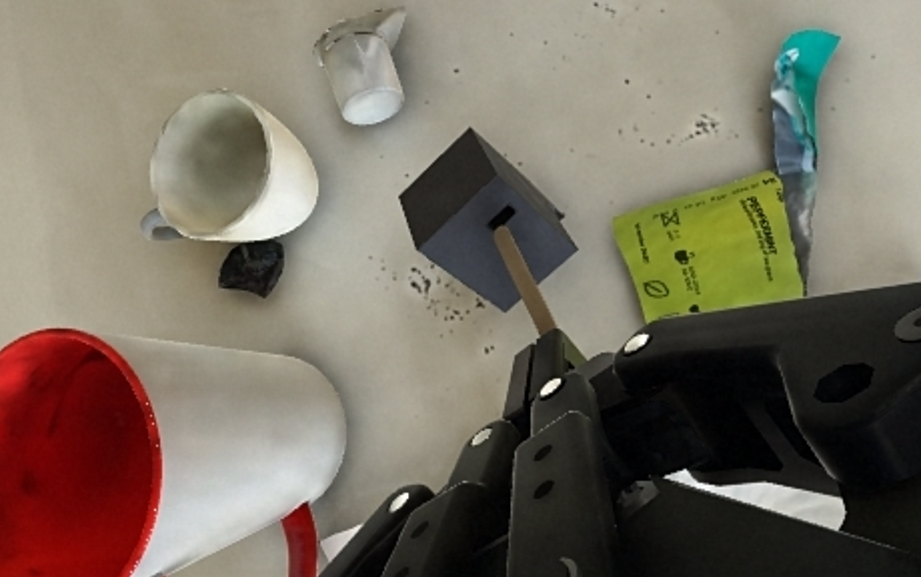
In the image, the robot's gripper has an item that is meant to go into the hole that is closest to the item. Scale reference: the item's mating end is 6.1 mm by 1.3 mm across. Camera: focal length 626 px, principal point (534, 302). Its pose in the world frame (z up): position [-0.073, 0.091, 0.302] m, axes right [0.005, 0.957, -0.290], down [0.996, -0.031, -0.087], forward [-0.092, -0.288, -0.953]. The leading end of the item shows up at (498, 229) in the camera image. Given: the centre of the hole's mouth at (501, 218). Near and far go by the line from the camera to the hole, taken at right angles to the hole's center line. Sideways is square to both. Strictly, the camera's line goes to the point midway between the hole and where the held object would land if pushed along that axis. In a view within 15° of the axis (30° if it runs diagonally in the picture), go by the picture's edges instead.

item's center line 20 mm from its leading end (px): (520, 274)
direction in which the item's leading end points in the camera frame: [-0.36, -0.74, 0.57]
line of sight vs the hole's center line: 36.7°
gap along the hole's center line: 1.2 mm
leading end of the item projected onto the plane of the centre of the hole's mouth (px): (497, 226)
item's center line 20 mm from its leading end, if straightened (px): (517, 266)
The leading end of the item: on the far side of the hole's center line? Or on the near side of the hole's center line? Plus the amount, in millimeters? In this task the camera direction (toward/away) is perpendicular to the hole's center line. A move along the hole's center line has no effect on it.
2.0 mm to the far side
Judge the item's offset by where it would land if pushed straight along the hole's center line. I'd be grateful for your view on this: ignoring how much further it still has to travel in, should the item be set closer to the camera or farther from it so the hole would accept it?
closer
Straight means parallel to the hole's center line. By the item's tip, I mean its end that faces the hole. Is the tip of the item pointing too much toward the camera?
Yes
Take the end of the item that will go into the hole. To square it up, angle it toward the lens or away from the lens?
Away from the lens
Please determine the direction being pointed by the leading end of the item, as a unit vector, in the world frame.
[-0.79, -0.48, -0.38]
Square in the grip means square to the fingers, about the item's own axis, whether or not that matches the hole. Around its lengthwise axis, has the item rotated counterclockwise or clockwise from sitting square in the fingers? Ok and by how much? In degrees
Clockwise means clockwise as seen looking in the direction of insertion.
Unclear from this view: probably between 6.0° counterclockwise and 36.0° counterclockwise. A closer look or another angle would help.
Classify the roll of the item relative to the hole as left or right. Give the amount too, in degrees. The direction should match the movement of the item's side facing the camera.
Unclear from this view: probably between 15.0° left and 15.0° right. I'd look again from closer, or from another side.
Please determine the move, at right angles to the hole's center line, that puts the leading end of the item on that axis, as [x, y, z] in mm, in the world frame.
[-2.3, 2.0, 1.1]
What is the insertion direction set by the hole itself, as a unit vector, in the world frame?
[-0.69, -0.49, -0.53]
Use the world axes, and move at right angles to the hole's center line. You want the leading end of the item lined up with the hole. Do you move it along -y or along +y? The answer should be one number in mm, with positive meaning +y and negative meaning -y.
2.0
